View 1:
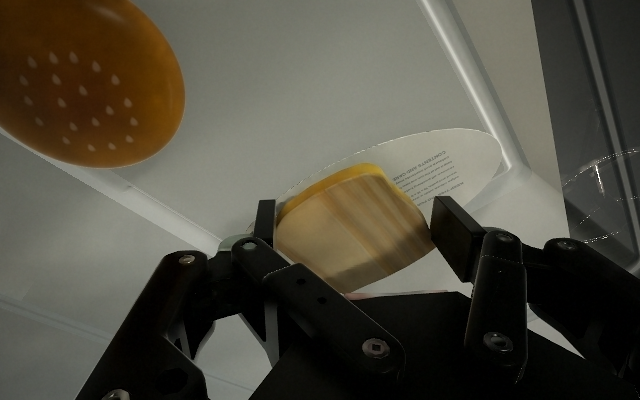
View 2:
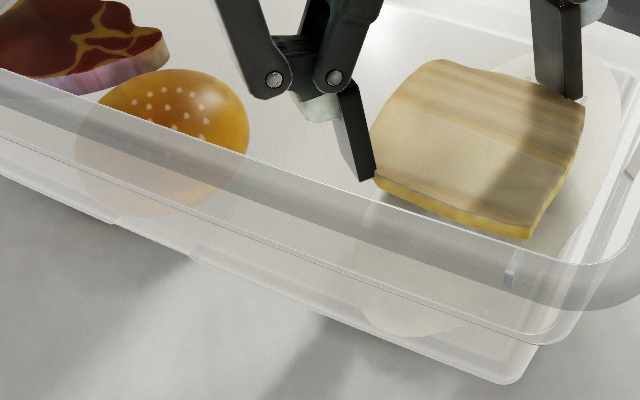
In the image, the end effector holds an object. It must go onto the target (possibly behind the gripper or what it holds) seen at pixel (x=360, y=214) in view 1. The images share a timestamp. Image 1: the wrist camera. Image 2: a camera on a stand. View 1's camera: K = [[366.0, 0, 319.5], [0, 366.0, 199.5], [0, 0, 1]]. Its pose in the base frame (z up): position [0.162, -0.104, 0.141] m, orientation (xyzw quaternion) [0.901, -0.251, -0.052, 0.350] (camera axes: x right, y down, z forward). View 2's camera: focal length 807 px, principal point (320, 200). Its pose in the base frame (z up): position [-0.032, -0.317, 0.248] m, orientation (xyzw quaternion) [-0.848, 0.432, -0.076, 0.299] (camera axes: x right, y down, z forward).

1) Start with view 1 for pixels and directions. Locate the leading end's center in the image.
(352, 229)
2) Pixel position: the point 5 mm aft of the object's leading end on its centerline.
(353, 236)
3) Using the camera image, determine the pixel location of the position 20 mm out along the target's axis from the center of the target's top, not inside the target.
(366, 243)
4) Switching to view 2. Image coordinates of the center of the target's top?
(492, 176)
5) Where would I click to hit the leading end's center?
(471, 147)
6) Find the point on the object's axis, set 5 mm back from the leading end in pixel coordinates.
(471, 138)
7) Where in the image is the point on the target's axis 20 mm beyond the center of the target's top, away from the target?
(495, 141)
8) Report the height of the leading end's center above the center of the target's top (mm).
15.0 mm
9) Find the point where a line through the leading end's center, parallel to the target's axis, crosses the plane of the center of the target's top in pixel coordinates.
(470, 173)
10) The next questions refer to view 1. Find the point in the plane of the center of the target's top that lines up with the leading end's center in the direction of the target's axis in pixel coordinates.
(347, 207)
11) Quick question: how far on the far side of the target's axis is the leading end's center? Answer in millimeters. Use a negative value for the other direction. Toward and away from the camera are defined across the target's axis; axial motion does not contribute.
-6.2
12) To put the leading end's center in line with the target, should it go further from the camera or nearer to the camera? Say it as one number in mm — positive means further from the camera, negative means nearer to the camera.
+6.2
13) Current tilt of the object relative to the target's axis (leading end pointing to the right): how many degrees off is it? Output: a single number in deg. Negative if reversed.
0.0
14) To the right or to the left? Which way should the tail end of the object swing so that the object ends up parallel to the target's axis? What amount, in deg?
0.0 degrees
